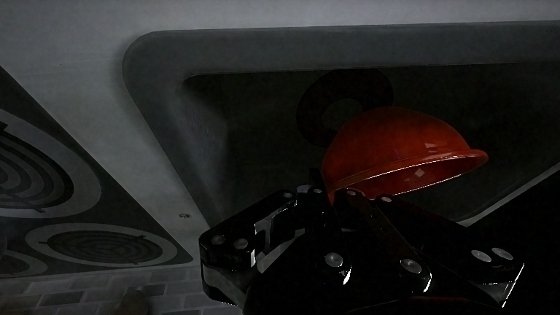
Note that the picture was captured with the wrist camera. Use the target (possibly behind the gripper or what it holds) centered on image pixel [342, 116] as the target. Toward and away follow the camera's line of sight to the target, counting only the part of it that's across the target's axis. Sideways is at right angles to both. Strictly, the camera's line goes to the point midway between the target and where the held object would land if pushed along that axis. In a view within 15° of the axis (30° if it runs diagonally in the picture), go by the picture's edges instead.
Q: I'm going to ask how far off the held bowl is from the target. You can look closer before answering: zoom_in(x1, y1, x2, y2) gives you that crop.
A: zoom_in(250, 0, 450, 200)
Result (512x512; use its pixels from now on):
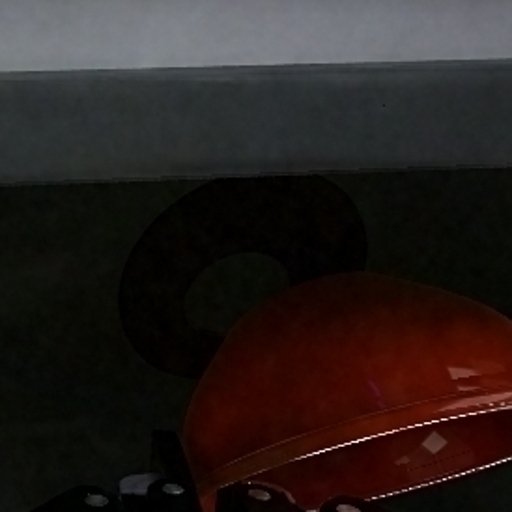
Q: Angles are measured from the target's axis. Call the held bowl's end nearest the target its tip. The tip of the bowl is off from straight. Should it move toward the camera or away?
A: away
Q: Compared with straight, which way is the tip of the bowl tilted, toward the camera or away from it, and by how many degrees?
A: Toward the camera, 18°
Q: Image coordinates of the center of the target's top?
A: (236, 298)
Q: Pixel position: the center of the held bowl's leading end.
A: (305, 319)
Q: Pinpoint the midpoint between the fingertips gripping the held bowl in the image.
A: (180, 463)
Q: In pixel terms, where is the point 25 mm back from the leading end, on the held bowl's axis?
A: (332, 389)
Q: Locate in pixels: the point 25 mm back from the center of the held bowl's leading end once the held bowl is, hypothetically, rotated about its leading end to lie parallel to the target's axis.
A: (335, 375)
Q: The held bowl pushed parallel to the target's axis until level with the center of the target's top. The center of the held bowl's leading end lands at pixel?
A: (285, 281)
